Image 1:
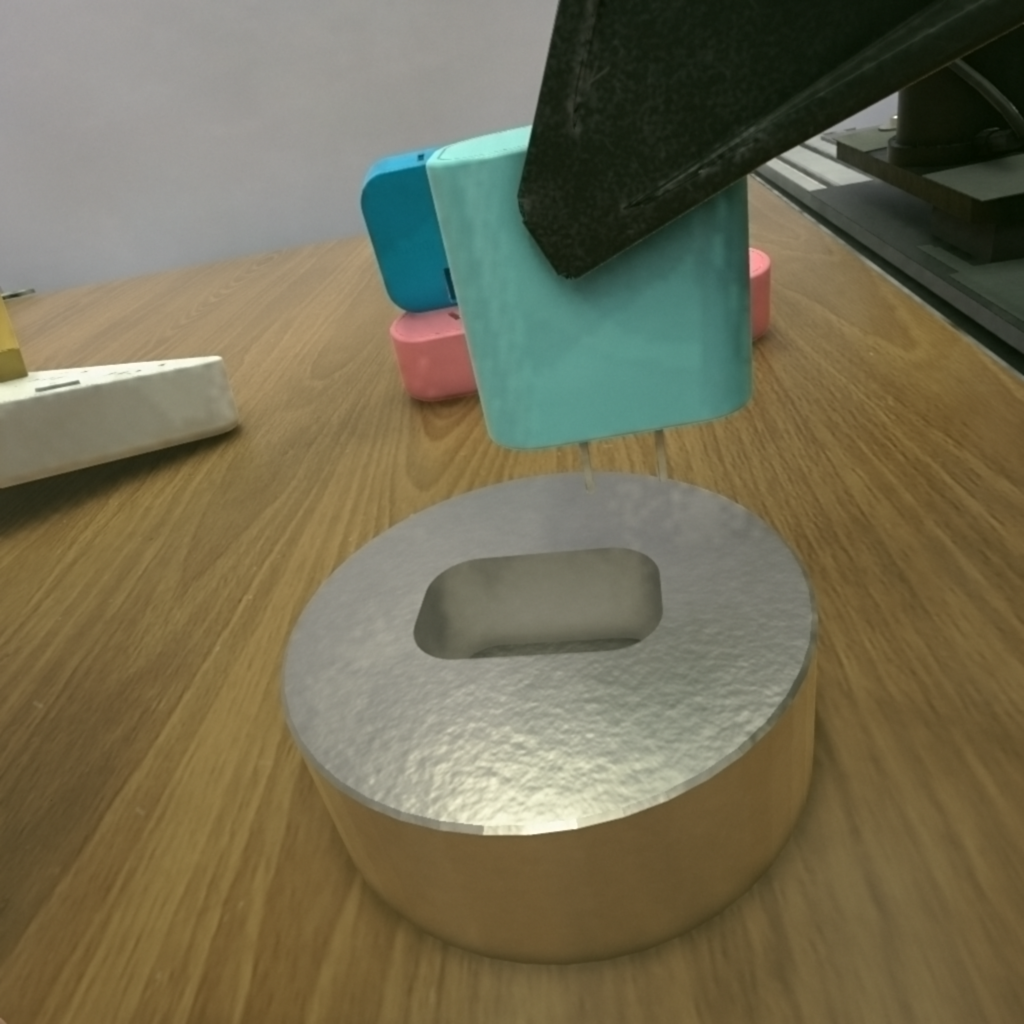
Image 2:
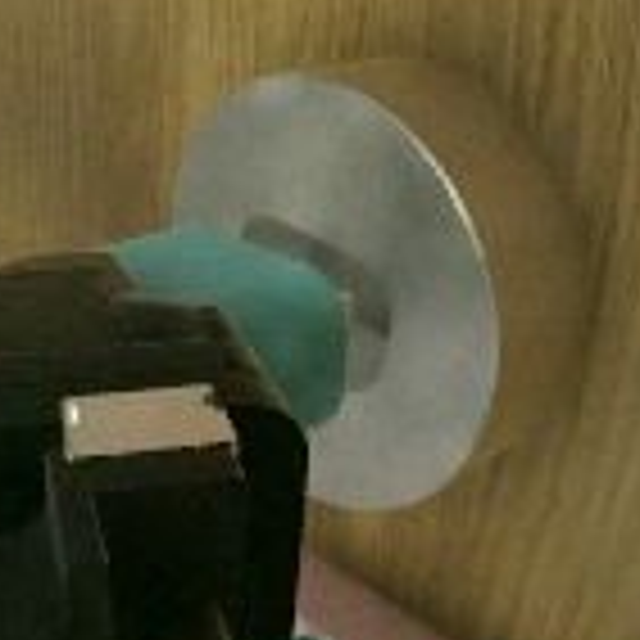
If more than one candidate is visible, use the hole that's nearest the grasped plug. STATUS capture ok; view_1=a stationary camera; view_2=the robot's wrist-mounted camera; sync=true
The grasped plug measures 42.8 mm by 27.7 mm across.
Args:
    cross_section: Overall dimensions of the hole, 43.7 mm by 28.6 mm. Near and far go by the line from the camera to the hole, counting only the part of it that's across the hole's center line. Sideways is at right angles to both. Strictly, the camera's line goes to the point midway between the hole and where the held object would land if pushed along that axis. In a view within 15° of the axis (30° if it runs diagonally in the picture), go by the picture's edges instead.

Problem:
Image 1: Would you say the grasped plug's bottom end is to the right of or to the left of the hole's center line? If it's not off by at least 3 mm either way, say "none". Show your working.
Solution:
Leading end at (625, 481), hole at (537, 599)
Gap along the axis ≈ 14.6 mm
Pushed straight in, it lands at (633, 548)
Its miss has a component of 103.5 px to the right
Scale that way ≈ 5.46 px/mm
Offset = 103.5 / 5.46 = 19.0 mm
Answer: right
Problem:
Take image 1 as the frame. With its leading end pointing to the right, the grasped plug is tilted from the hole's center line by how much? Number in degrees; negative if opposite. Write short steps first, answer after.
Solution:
Leading end at (625, 481)
30 mm back along its center line: (604, 319)
If it were straight, that would be at (606, 319)
The difference has a component of 2.1 px to the left
At about 6.39 px/mm, that's 2.1 / 6.39 = 0.3 mm
Its tail end leans asin(0.3 / 30) = 1° that way, so its leading end points to the right
Answer: 1
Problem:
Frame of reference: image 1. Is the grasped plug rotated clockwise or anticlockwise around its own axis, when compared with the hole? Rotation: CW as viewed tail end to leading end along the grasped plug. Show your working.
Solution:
Across its leading end, its midline runs from (586, 488) to (665, 475)
Matched to the hole, that would run from (586, 486) to (666, 477)
So it's rolled about 6° anticlockwise
Answer: anticlockwise
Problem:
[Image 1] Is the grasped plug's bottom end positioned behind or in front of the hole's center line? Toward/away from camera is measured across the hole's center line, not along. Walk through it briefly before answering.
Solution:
Image 1: leading end at (625, 481), hole at (537, 599)
Image 2: leading end at (324, 295), hole at (307, 301)
Let g be the gap along the axis, d the offset away from image 1's camera, and s the offset to the right in image 1
s ≈ 18.9 mm
In image 1 it looks 17.2 mm out along the axis: 0.79 g + 0.61 d - 0.05 s = 17.2
In image 2 it looks -3.2 mm out along the axis: 0.76 g - 0.33 d - 0.56 s = -3.2
Solving: g = 14.5 mm, d = 11.0 mm
Answer: behind
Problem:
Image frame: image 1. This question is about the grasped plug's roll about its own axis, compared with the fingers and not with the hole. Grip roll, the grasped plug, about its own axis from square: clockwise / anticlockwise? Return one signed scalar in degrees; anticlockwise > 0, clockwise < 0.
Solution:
1
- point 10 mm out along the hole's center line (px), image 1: (527, 554)
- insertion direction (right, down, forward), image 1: [0.18, 0.84, 0.51]
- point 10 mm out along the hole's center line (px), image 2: (270, 315)
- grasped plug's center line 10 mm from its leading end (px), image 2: (282, 311)
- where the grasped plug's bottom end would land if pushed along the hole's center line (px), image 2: (379, 275)
